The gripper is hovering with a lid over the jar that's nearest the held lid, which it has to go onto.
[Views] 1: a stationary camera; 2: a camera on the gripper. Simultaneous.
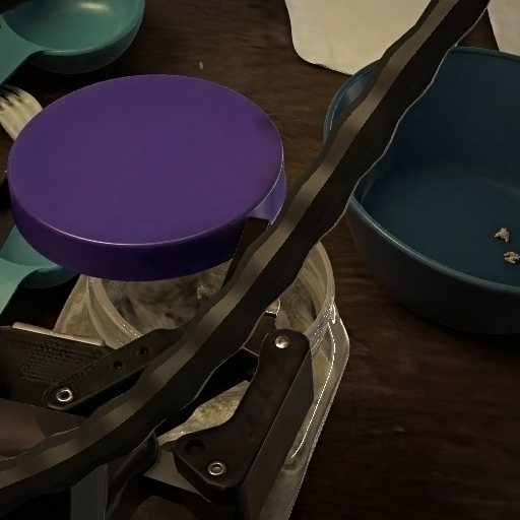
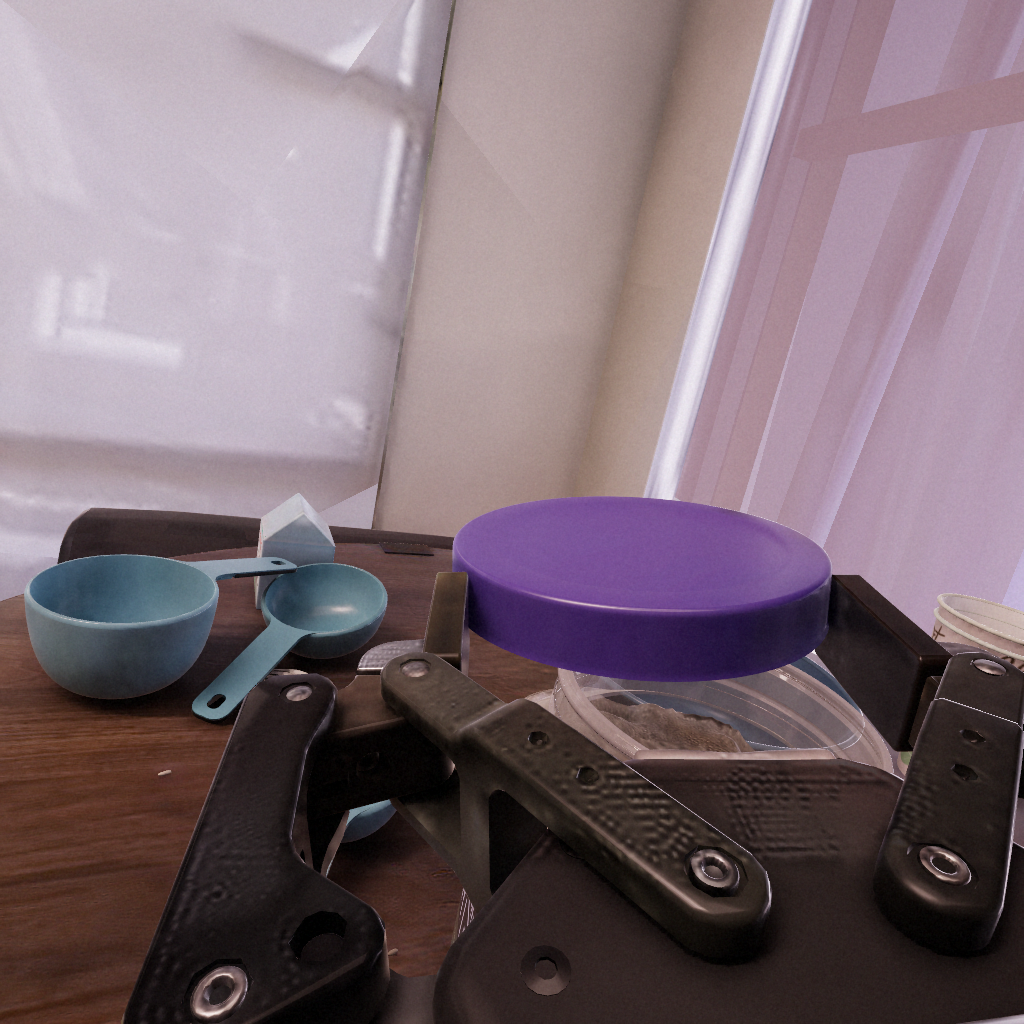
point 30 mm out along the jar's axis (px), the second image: (755, 591)
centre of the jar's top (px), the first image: (215, 267)
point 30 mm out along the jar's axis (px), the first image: (228, 207)
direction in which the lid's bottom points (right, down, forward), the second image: [-0.01, 0.97, 0.26]
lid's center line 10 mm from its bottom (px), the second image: (633, 555)
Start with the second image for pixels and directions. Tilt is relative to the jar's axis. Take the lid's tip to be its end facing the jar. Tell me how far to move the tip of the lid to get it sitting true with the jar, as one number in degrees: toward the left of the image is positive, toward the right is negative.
11°
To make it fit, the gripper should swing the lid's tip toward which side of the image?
Left
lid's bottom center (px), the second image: (631, 591)
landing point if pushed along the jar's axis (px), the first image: (142, 230)
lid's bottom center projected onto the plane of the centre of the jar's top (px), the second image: (611, 663)
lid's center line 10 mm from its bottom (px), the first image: (146, 164)
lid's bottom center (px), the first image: (148, 187)
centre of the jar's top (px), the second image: (721, 694)
